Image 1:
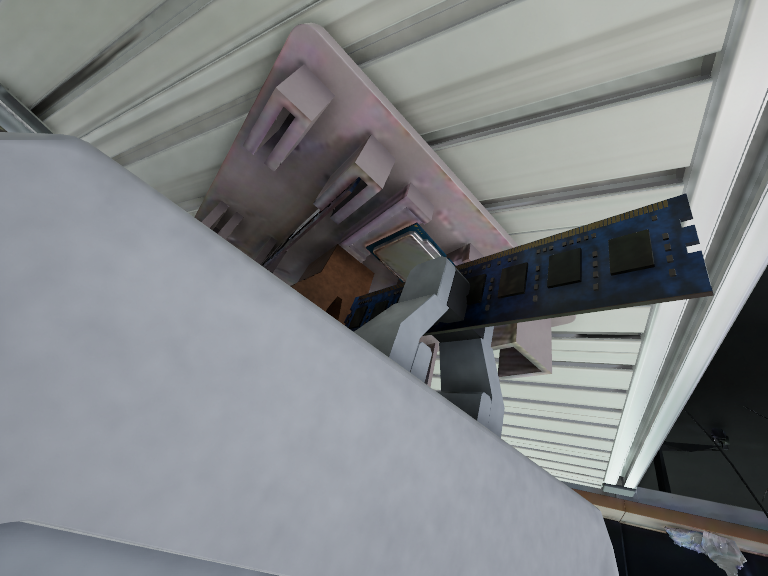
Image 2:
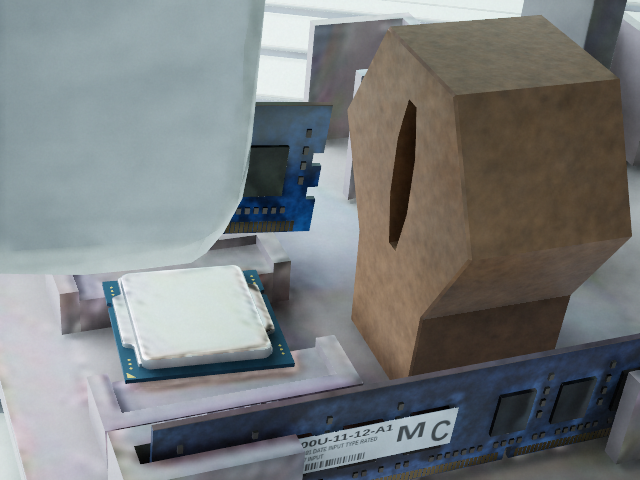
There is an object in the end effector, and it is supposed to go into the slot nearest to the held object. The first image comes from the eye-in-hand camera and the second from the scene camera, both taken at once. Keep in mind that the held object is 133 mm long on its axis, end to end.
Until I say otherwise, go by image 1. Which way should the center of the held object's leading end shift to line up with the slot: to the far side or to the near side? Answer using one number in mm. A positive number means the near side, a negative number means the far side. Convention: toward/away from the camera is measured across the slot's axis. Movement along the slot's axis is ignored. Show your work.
Image 1: leading end at (345, 321), slot at (328, 322)
Image 2: leading end at (319, 168), slot at (402, 177)
Let g be the gap along the axis, d the offset away from image 1's camera, and s the offset downward in image 1
s ≈ 3.0 mm
In image 1 it looks 7.9 mm out along the axis: 0.57 g + 0.82 d - 0.01 s = 7.9
In image 2 it looks 16.7 mm out along the axis: 0.91 g + 0.39 d + 0.13 s = 16.7
Solving: g = 19.6 mm, d = -4.0 mm
Final answer: -4.0
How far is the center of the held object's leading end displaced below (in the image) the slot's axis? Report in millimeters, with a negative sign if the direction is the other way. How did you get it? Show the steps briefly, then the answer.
Leading end at (345, 321), slot at (328, 322)
Gap along the axis ≈ 19.5 mm
Pushed straight in, it lands at (325, 329)
Its miss has a component of 5.3 px toward the bottom of the picture
Scale that way ≈ 1.79 px/mm
Offset = 5.3 / 1.79 = 3.0 mm
Final answer: +3.0
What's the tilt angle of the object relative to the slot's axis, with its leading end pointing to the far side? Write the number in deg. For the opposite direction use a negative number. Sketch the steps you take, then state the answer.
Leading end at (345, 321)
50 mm back along its center line: (417, 304)
If it were straight, that would be at (415, 293)
The difference has a component of 2.2 px to the near side
At about 1.59 px/mm, that's 2.2 / 1.59 = 1.4 mm
Its tail end leans asin(1.4 / 50) = 2° that way, so its leading end points to the far side
Final answer: +2
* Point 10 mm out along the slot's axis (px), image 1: (338, 318)
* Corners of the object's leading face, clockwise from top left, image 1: (355, 297), (356, 299), (334, 347), (332, 346)
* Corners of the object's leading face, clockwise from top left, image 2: (330, 103), (332, 106), (309, 230), (307, 226)
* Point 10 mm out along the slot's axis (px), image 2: (359, 183)
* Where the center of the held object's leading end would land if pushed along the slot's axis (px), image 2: (404, 158)
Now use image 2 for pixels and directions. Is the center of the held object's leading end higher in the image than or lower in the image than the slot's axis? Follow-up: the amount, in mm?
4.0 mm higher
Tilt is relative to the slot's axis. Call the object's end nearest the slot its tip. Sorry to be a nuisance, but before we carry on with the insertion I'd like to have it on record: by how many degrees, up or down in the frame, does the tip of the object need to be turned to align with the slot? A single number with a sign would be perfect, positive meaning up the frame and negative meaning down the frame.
+6°
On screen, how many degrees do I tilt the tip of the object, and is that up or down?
6°, up
